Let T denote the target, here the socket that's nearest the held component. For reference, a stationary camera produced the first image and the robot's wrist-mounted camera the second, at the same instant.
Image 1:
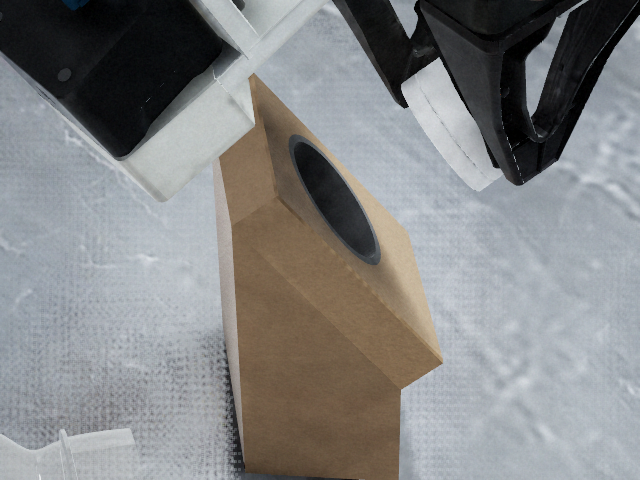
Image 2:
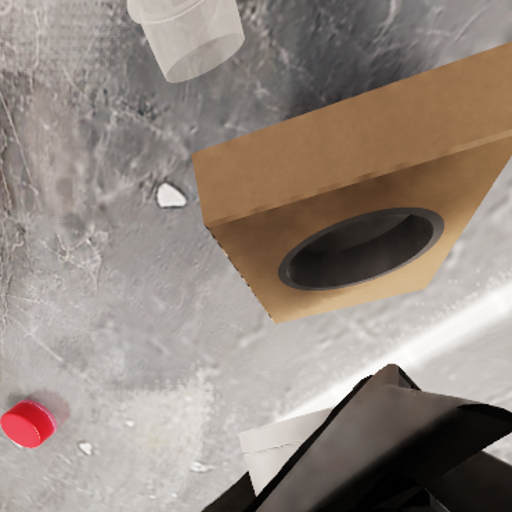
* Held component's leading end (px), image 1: [440, 137]
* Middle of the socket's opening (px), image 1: [335, 199]
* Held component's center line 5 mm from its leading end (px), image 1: [457, 125]
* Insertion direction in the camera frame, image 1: [-0.80, 0.53, 0.28]
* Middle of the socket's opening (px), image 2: [356, 257]
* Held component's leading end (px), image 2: [307, 414]
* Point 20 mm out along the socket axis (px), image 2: [372, 339]
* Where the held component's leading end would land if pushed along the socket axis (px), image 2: [278, 258]
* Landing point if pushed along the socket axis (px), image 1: [320, 217]

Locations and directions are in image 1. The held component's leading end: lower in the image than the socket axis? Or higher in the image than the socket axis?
Lower

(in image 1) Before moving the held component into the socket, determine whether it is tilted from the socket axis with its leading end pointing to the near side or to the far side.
Near side

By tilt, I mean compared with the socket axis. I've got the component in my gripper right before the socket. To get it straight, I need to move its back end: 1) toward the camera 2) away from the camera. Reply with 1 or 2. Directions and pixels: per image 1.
1

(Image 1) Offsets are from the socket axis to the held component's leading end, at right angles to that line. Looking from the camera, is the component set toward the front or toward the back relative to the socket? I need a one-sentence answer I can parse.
It is set toward the front.

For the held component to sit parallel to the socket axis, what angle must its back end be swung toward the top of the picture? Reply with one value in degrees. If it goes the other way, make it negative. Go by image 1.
-2
